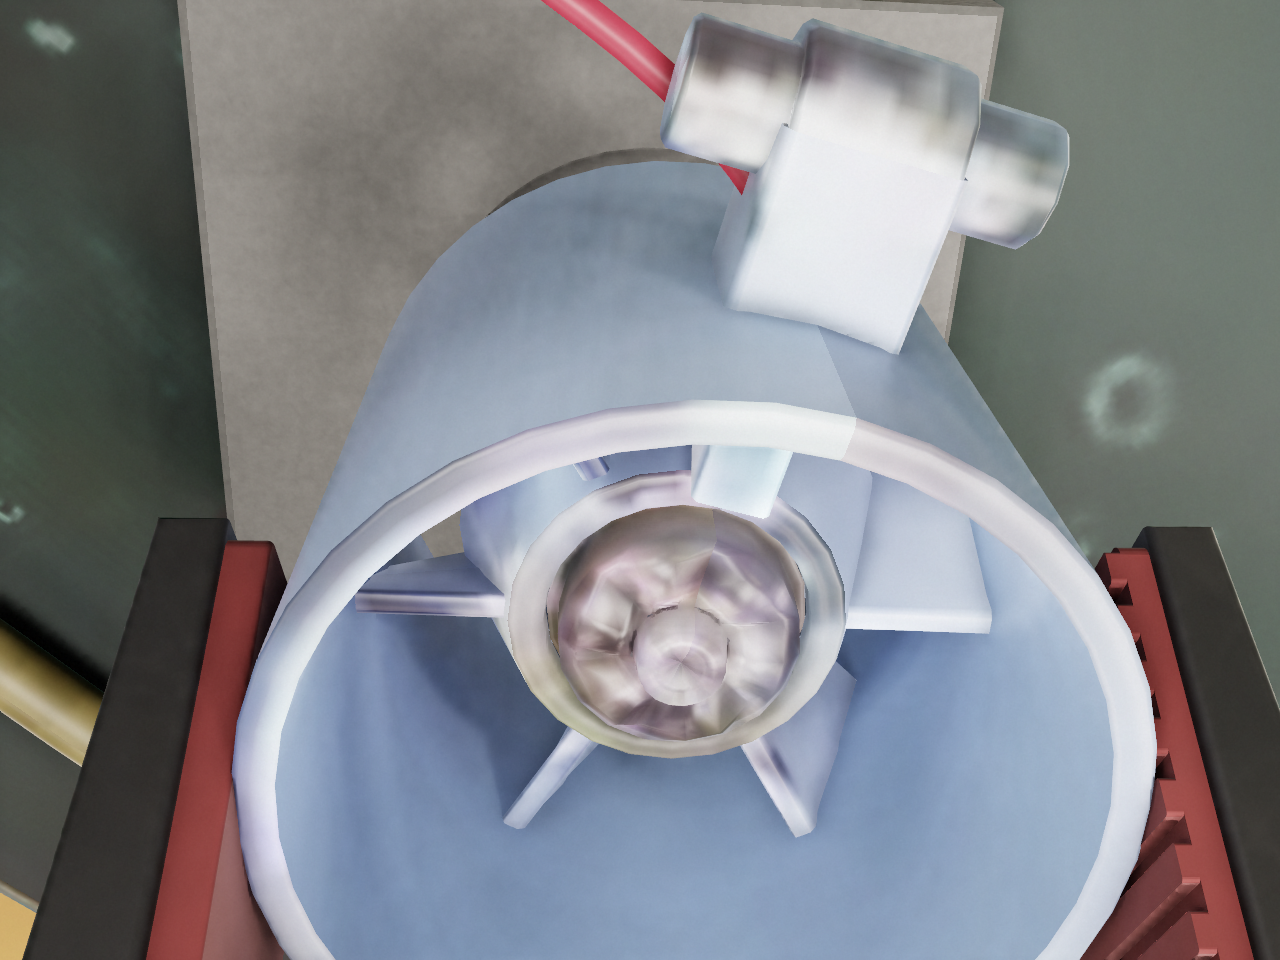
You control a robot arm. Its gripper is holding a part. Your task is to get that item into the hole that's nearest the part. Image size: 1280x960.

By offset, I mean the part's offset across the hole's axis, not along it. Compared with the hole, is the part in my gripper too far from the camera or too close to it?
It's too close to the camera.
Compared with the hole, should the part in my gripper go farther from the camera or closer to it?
It should go farther from the camera.
